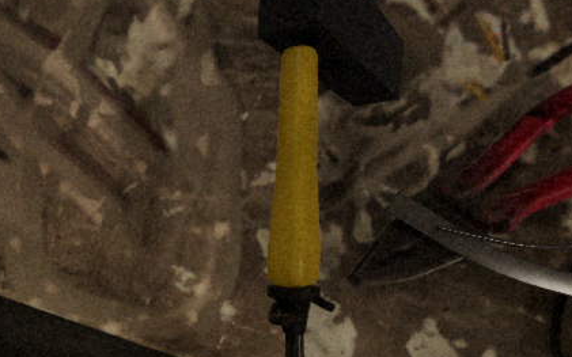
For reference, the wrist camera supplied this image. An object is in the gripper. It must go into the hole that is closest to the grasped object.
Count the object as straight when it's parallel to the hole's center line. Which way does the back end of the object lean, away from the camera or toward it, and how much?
Away from the camera, 4 degrees.
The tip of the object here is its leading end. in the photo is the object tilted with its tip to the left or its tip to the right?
left
